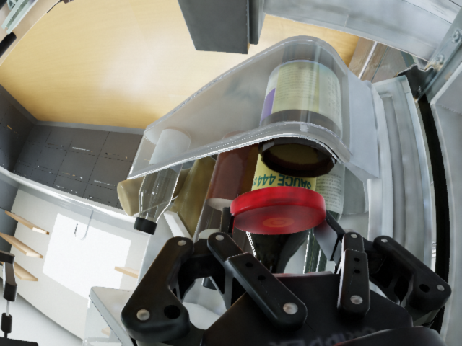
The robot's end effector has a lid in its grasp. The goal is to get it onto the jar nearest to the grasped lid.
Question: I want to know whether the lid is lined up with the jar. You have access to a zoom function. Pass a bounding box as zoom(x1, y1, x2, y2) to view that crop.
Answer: zoom(220, 100, 390, 270)
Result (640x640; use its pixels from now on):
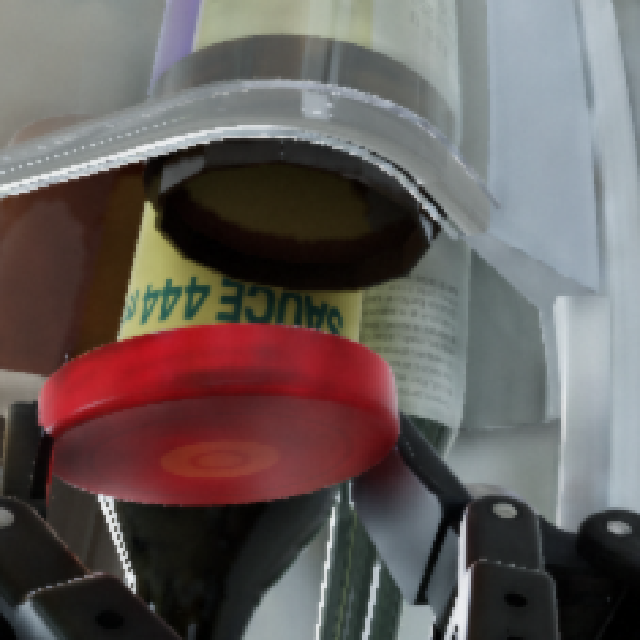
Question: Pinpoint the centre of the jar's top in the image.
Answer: (290, 237)
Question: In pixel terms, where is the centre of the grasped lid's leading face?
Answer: (217, 402)
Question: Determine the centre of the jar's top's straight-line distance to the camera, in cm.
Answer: 18.4 cm
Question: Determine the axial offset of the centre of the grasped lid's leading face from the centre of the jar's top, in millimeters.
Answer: 38.9
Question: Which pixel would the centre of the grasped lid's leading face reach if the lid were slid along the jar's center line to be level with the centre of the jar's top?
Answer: (245, 212)
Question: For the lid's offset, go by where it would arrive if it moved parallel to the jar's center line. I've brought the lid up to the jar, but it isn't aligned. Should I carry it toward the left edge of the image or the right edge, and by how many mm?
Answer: The right edge, 9.5 mm
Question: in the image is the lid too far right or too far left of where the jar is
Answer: too far left
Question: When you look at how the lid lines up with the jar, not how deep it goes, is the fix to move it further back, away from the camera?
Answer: Yes
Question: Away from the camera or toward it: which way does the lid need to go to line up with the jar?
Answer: away
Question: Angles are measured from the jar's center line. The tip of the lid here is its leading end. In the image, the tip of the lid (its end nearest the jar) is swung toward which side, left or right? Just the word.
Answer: left
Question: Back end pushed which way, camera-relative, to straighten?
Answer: Away from the camera.
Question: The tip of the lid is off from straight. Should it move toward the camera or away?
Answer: toward
